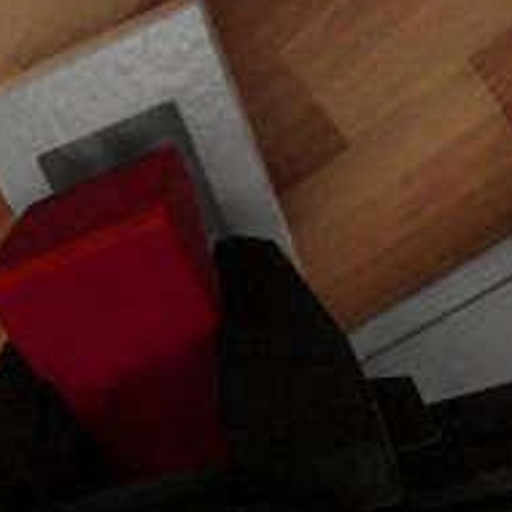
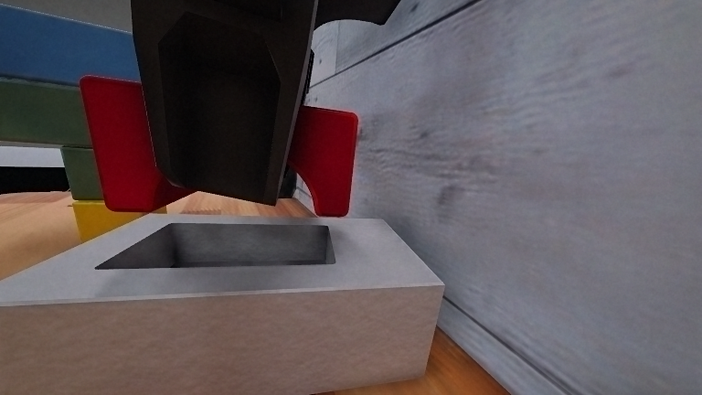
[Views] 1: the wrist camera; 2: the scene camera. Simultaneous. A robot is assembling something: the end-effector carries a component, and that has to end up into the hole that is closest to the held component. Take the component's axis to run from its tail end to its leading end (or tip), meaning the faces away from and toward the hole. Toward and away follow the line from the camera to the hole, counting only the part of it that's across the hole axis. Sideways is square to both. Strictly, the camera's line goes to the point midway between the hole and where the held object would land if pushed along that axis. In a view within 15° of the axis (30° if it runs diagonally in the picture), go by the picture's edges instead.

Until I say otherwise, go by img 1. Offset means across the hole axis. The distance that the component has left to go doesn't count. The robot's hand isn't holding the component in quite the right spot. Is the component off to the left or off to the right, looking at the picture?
It's off to the right.
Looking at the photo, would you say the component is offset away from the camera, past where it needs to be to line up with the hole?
Yes
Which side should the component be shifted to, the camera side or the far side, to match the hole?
The camera side, 2.5 mm.
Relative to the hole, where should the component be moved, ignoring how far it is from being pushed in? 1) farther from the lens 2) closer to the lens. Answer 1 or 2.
2
